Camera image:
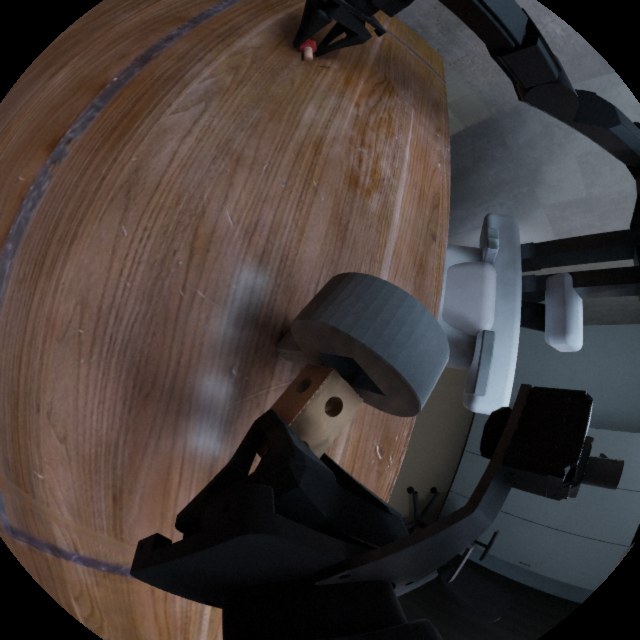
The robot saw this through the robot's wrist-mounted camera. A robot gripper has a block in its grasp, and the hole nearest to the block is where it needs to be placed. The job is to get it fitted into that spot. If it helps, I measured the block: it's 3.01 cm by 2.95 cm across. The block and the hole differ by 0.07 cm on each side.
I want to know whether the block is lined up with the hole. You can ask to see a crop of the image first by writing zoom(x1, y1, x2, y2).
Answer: zoom(270, 300, 410, 440)
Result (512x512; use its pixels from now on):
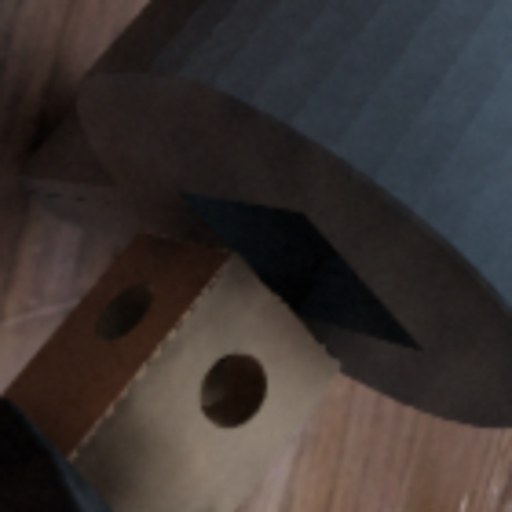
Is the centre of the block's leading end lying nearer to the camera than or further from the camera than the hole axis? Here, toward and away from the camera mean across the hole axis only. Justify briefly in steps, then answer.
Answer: Leading end at (239, 295), hole at (296, 269)
Gap along the axis ≈ 3.0 mm
Pushed straight in, it lands at (250, 281)
Its miss has a component of 36.9 px further from the camera
Scale that way ≈ 1.71 px/mm
Offset = 36.9 / 1.71 = 21.6 mm
=> further
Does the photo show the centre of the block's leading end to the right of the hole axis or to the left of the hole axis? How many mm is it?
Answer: left, 4.7 mm
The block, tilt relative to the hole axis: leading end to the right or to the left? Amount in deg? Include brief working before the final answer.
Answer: Leading end at (239, 295)
30 mm back along its center line: (125, 439)
If it were straight, that would be at (126, 440)
The difference has a component of 1.4 px to the left
At about 6.32 px/mm, that's 1.4 / 6.32 = 0.2 mm
Its rear end leans asin(0.2 / 30) = 0° that way
=> 0 degrees
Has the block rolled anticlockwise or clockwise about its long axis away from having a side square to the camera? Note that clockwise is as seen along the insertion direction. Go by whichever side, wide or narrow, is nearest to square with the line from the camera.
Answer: clockwise
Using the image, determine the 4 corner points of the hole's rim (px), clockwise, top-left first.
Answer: (175, 190), (302, 212), (425, 352), (291, 312)
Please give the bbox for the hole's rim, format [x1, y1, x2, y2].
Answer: [175, 190, 425, 352]
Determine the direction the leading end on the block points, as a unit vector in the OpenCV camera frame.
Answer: [0.61, -0.70, 0.38]
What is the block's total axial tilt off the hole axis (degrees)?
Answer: 1 degree
